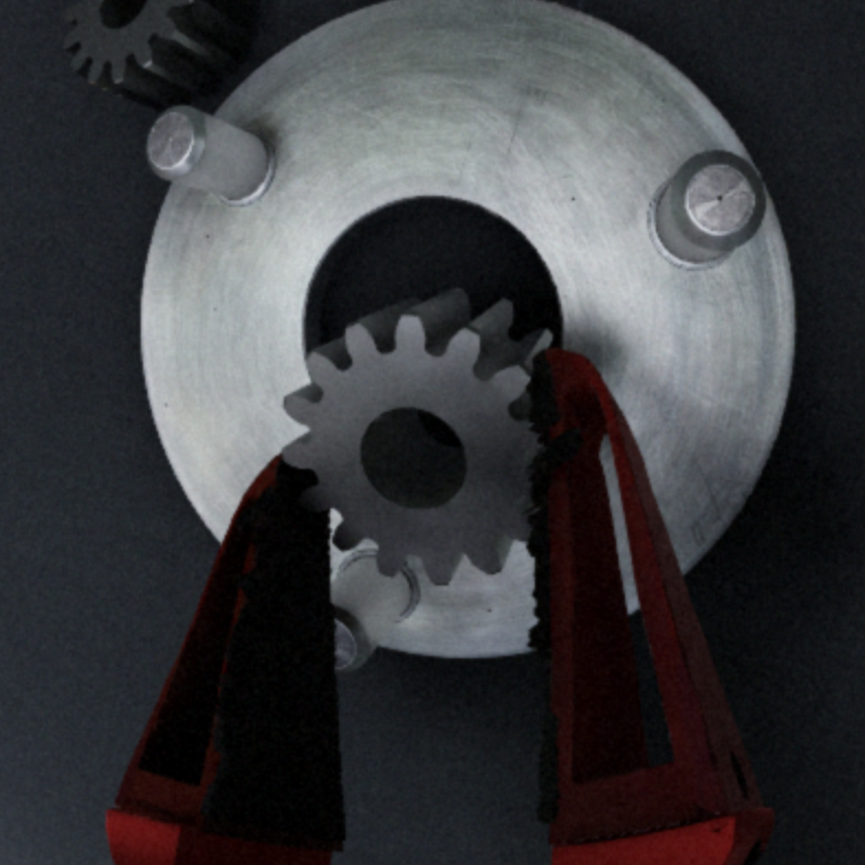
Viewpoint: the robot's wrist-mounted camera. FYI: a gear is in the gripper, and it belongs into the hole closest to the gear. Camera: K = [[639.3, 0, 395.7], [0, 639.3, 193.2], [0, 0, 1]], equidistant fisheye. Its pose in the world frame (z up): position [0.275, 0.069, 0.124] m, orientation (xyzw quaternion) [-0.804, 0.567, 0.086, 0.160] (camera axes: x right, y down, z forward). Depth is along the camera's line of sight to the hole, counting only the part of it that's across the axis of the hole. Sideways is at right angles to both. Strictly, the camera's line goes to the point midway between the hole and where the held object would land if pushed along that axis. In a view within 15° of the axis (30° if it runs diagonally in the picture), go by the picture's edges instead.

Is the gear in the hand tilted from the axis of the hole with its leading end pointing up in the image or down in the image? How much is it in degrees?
Up, 6.8°

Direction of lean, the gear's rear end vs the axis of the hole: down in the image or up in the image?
Down

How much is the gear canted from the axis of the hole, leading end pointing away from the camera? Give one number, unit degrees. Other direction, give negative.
-4.9

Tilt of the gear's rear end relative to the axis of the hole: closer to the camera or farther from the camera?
Farther
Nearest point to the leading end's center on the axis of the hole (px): [415, 333]
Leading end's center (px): [458, 407]
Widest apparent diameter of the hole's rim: 266 px
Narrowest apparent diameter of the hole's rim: 257 px

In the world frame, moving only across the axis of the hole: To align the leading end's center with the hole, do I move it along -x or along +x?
+x
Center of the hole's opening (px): [424, 331]
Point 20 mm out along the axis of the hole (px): [389, 337]

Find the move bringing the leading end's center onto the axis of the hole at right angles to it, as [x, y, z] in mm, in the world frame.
[9.3, 12.1, 0.0]
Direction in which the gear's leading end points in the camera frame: [0.35, 0.02, 0.94]
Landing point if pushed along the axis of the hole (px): [466, 402]

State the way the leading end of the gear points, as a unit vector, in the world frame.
[0.15, 0.02, -0.99]
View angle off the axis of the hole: 16.2°

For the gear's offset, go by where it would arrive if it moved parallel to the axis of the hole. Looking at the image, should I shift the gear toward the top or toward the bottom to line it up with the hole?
Shift it toward the top of the image.

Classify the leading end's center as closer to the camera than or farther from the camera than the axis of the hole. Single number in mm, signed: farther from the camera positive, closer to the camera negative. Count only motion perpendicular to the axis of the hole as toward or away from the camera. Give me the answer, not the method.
-2

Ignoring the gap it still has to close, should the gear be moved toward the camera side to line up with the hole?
No
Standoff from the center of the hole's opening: 6 mm

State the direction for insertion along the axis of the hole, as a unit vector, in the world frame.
[0.00, 0.00, -1.00]
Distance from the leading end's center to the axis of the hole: 15 mm
